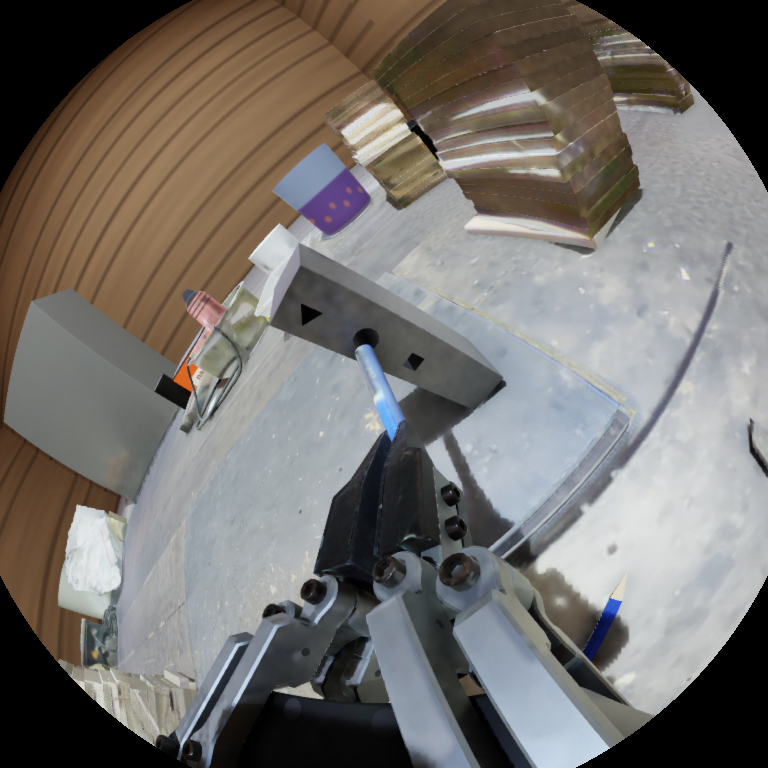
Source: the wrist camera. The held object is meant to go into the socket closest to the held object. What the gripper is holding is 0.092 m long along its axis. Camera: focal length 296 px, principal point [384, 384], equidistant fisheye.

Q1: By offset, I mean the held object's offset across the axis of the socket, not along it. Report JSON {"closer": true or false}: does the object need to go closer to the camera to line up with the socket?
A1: {"closer": true}
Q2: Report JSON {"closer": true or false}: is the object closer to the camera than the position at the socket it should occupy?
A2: {"closer": false}
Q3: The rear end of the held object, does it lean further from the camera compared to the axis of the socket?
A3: Yes
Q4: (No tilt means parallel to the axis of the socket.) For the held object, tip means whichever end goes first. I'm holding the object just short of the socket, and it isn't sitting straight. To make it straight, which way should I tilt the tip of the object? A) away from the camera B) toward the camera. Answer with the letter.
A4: A
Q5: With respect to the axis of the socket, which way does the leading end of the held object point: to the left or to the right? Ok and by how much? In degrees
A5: 0 degrees
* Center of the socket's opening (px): [366, 340]
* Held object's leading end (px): [363, 351]
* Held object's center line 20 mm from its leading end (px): [378, 384]
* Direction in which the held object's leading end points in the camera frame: [-0.34, -0.75, 0.56]
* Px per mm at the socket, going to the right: 2.2
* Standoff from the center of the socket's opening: 2 mm
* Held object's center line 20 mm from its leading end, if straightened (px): [374, 377]
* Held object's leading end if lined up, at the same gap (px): [366, 342]
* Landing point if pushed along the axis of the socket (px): [362, 349]
